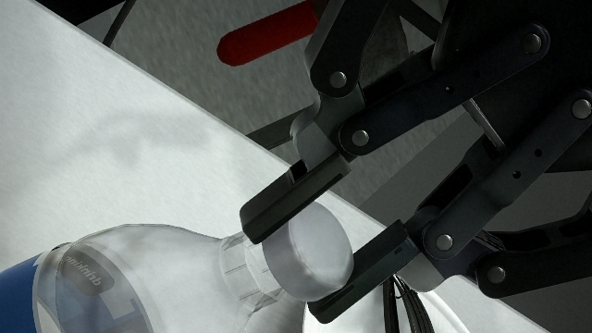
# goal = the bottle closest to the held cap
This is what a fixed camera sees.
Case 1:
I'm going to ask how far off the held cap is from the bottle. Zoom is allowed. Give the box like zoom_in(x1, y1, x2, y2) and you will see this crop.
zoom_in(200, 150, 380, 330)
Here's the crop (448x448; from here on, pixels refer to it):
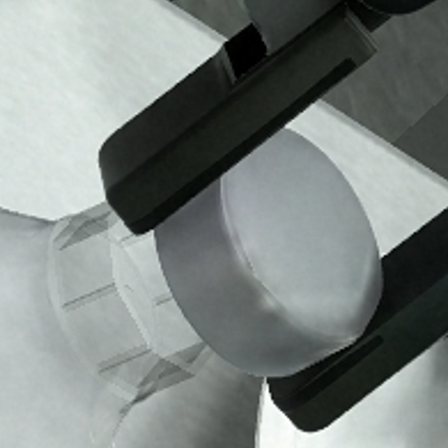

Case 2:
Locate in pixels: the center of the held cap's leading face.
[233, 269]

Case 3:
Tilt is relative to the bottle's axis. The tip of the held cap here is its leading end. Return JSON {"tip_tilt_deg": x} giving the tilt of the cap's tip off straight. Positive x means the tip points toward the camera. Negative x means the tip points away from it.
{"tip_tilt_deg": -8}

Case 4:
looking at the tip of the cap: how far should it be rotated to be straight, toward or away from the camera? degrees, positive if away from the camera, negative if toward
-8°

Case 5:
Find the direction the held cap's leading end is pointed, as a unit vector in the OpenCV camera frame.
[-0.72, 0.41, 0.56]

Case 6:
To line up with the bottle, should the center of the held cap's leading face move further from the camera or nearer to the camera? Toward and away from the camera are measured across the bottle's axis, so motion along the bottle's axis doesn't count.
nearer

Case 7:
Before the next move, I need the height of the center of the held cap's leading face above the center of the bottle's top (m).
0.0075 m

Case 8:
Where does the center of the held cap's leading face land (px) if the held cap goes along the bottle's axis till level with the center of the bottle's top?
[183, 290]

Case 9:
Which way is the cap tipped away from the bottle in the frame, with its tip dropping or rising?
dropping

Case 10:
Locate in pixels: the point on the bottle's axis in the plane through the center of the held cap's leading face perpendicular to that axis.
[213, 260]

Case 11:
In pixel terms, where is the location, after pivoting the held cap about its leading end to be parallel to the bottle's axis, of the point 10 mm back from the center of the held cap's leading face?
[300, 240]

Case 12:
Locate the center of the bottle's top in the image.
[163, 282]
